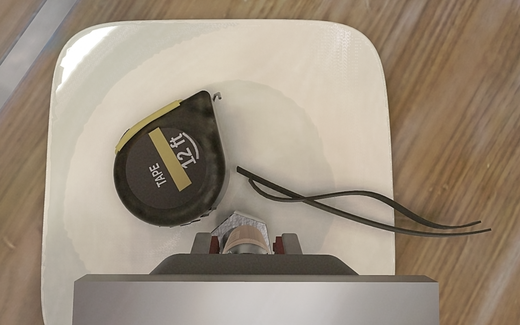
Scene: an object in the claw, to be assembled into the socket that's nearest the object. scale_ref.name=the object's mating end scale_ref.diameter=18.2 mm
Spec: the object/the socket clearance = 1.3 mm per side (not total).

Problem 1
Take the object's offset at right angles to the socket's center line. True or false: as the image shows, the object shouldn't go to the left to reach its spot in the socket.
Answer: False
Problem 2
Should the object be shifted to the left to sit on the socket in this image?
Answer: Yes
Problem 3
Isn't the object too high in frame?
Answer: Yes
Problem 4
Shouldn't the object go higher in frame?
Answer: No
